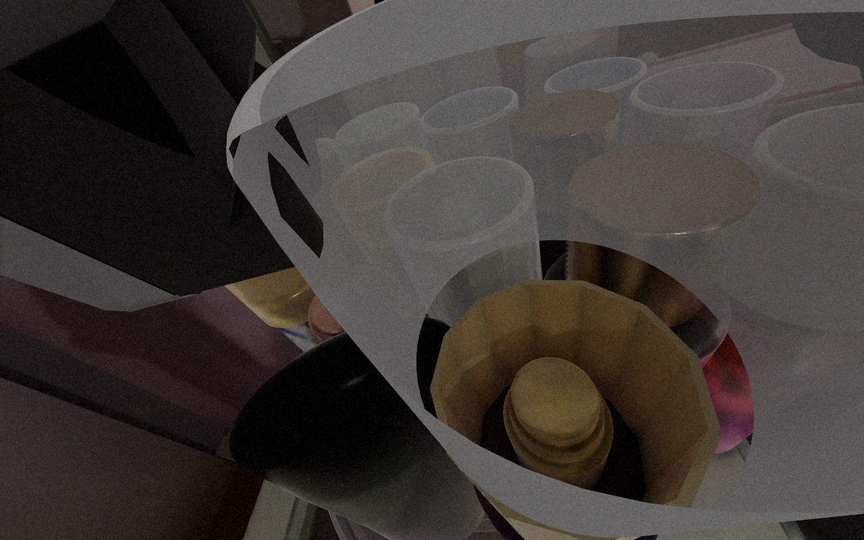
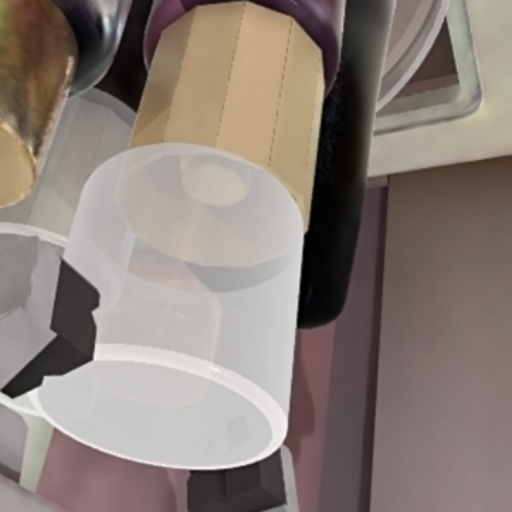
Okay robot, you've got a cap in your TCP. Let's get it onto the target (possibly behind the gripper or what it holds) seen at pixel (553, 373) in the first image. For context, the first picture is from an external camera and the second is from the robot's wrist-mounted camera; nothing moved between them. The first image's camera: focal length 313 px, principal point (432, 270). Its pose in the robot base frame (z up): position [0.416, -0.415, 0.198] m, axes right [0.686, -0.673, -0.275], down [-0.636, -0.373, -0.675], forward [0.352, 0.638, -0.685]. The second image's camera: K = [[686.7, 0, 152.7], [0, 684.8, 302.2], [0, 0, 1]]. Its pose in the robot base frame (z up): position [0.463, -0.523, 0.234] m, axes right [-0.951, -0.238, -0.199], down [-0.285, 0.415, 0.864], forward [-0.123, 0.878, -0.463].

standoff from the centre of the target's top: 4 mm
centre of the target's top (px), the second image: (208, 215)

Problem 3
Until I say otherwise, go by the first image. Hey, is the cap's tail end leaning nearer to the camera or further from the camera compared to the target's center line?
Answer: nearer
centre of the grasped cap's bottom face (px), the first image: (559, 344)
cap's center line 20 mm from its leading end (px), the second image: (174, 302)
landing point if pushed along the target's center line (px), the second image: (192, 212)
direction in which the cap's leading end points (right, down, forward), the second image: [0.18, -0.82, 0.54]
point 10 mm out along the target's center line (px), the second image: (201, 252)

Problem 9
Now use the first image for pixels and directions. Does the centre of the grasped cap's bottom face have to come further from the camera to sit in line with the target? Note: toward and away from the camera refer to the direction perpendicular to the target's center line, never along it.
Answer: no

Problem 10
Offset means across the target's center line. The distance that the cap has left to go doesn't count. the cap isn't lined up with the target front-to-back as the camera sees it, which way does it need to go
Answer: forward, toward the camera
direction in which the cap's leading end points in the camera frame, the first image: [0.21, 0.64, 0.74]
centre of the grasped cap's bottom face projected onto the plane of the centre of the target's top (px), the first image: (559, 355)
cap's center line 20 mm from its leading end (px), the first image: (573, 266)
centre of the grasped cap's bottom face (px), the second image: (189, 226)

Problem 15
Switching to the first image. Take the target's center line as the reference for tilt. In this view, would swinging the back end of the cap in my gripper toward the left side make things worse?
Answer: No

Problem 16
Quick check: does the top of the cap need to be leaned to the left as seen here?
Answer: Yes.

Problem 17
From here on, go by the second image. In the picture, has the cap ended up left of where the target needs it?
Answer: Yes

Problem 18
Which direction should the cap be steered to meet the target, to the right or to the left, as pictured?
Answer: It should be steered to the right.
